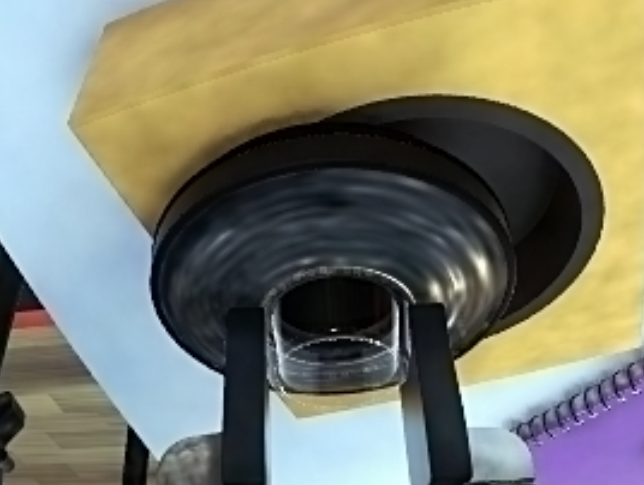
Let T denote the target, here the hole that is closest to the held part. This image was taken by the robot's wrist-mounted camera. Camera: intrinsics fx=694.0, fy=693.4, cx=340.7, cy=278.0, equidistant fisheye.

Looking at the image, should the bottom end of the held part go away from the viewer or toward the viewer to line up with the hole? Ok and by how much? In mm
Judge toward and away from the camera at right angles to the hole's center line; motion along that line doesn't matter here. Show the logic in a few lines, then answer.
Leading end at (331, 247), hole at (417, 251)
Gap along the axis ≈ 1.8 mm
Pushed straight in, it lands at (331, 241)
Its miss has a component of 19.5 px toward the viewer
Scale that way ≈ 2.87 px/mm
Offset = 19.5 / 2.87 = 6.8 mm
So: 6.8 mm away
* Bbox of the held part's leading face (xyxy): [175, 121, 484, 337]
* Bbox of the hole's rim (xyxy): [246, 118, 582, 344]
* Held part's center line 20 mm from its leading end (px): (335, 319)
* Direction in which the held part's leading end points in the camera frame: [-0.05, -0.76, 0.64]
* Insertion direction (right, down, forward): [-0.05, -0.78, 0.62]
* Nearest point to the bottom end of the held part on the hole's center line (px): (418, 257)
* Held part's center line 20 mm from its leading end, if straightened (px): (335, 320)
